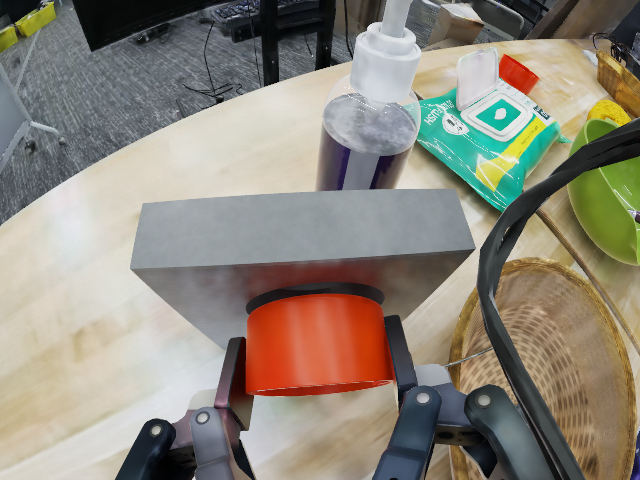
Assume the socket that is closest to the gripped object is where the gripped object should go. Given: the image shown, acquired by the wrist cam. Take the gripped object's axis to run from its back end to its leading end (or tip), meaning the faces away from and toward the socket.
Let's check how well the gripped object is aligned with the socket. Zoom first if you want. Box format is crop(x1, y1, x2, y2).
crop(200, 200, 480, 480)
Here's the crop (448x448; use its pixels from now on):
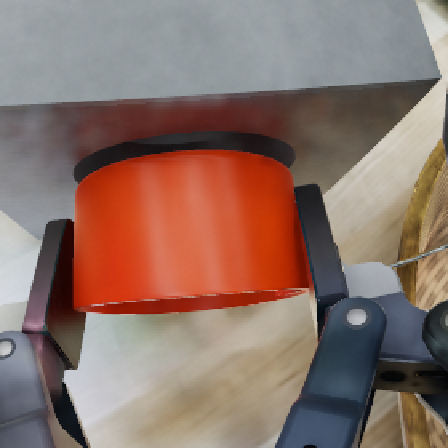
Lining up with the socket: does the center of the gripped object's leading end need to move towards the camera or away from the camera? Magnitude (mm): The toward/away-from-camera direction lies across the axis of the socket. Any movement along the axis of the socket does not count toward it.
0.8 mm towards
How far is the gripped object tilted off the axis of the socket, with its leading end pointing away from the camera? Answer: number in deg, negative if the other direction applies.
1
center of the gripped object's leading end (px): (184, 185)
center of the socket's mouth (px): (185, 172)
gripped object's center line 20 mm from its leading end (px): (189, 256)
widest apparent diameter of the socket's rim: 223 px
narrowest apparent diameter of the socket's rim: 66 px
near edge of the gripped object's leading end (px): (180, 147)
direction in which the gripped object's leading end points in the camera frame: [-0.08, -0.86, 0.50]
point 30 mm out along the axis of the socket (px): (195, 279)
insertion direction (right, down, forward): [-0.09, -0.87, 0.48]
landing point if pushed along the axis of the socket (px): (182, 173)
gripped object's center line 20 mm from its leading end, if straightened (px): (190, 256)
